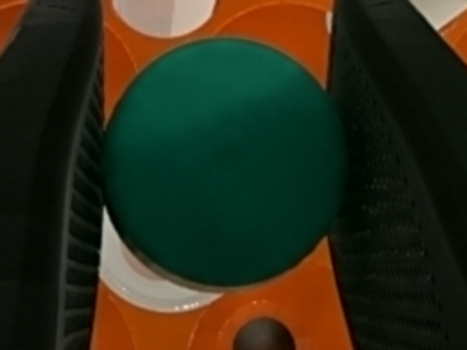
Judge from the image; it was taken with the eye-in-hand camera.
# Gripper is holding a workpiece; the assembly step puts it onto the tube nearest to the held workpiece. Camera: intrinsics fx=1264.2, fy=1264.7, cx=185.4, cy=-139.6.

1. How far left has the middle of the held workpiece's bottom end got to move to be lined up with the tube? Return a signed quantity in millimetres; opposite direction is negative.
+4.2
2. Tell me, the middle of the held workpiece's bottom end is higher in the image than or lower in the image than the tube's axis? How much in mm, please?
higher, 4.2 mm
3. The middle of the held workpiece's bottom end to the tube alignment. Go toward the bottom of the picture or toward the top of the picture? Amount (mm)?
down, 4.2 mm
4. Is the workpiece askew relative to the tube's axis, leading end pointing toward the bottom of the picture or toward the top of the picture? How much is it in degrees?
0°
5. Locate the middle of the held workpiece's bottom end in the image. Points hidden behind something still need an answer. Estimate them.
[219, 166]
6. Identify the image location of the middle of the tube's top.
[170, 216]
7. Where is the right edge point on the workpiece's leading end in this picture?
[339, 166]
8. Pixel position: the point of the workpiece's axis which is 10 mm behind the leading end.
[225, 158]
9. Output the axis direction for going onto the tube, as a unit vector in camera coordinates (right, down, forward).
[-0.03, 0.29, 0.96]
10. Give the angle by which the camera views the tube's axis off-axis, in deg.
2°
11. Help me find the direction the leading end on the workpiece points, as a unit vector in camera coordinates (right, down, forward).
[-0.02, 0.29, 0.96]
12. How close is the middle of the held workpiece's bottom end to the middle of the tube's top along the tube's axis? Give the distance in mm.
Hard to tell from nearly end-on: about 1 to 14 mm. A look from the side would help.
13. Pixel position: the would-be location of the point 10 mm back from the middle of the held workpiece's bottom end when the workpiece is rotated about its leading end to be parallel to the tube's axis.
[226, 158]
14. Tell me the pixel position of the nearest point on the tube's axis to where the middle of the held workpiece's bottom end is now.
[171, 215]
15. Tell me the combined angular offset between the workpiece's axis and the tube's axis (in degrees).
0°
